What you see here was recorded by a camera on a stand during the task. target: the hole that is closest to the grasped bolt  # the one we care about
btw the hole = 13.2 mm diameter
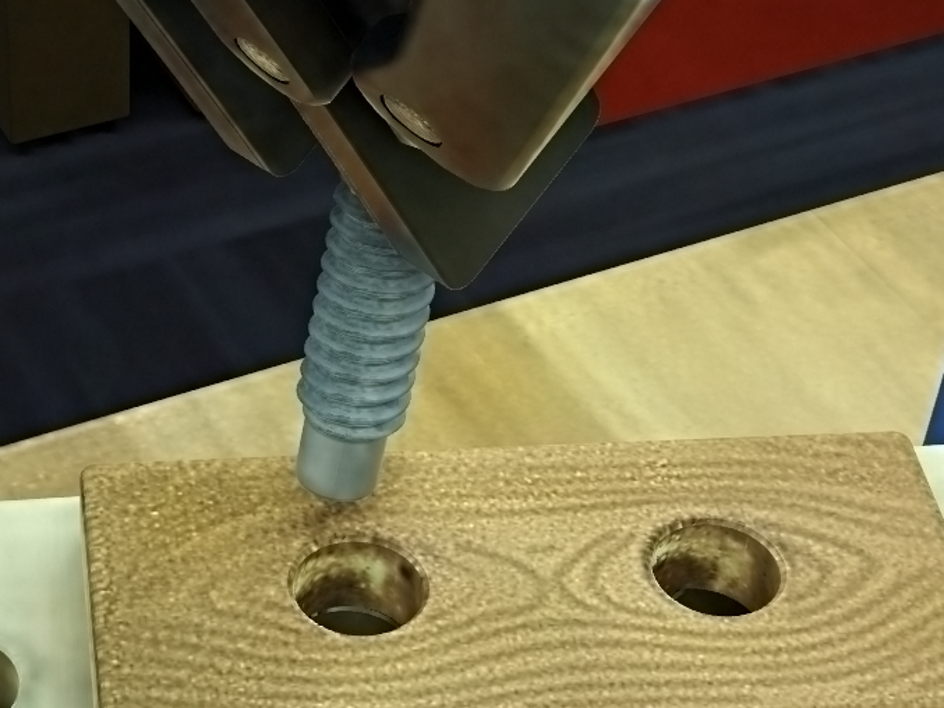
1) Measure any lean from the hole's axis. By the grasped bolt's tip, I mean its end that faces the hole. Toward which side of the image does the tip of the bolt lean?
Left
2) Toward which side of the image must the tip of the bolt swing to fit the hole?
Right
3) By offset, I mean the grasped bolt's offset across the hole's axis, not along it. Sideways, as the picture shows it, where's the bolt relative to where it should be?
Too far left
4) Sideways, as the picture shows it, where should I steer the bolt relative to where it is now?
Further right
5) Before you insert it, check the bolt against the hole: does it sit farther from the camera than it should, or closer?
Farther
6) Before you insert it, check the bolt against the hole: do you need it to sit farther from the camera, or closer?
Closer
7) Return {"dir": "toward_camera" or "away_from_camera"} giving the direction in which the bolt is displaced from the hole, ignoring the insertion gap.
{"dir": "away_from_camera"}
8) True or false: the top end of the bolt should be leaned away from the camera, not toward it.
False
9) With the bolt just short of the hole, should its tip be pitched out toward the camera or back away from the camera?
Back away from the camera
